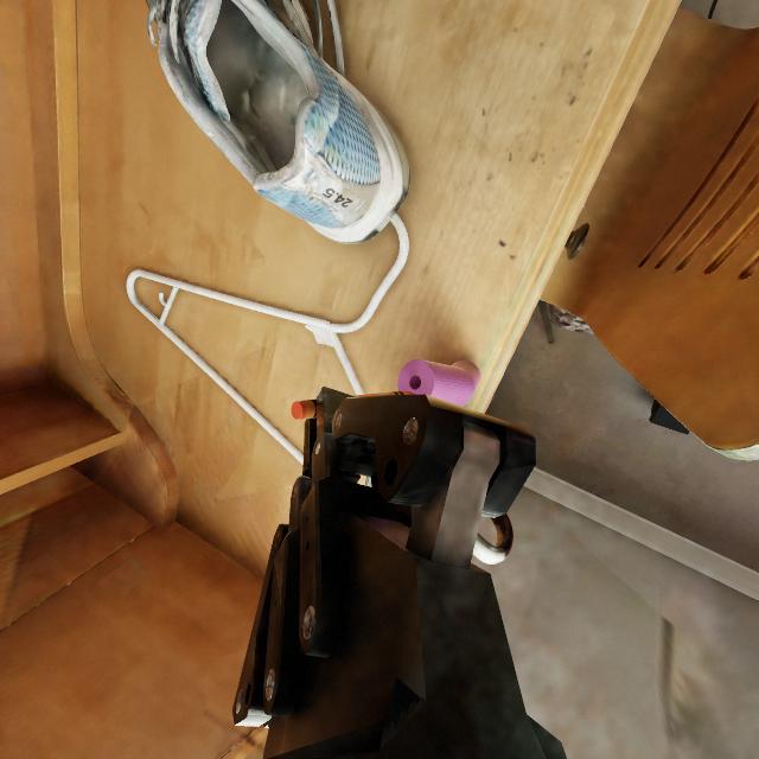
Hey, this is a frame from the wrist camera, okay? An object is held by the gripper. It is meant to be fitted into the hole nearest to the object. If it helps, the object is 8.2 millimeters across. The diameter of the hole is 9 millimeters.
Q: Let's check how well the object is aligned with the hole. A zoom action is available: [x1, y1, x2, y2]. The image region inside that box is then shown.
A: [360, 350, 480, 470]
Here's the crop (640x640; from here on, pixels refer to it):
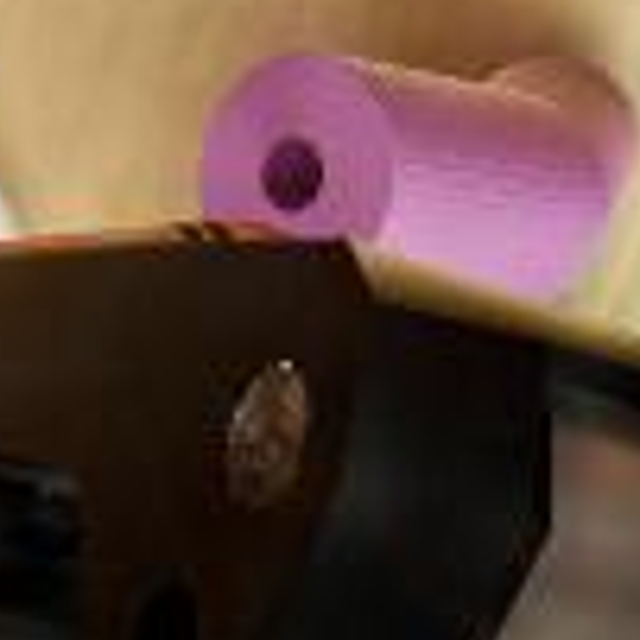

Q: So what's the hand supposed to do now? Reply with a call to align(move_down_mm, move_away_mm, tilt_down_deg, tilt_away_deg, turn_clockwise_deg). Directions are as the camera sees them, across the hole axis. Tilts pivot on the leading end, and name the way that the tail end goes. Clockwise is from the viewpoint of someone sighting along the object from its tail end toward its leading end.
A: align(-8.4, 4.2, -6, 3, 0)
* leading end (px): (294,248)
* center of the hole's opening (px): (291,174)
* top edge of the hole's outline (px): (295,136)
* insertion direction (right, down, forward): [0.68, 0.08, 0.73]
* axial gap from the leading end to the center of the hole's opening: 4 mm
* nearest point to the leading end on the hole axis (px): (272,172)
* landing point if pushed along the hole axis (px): (313,250)
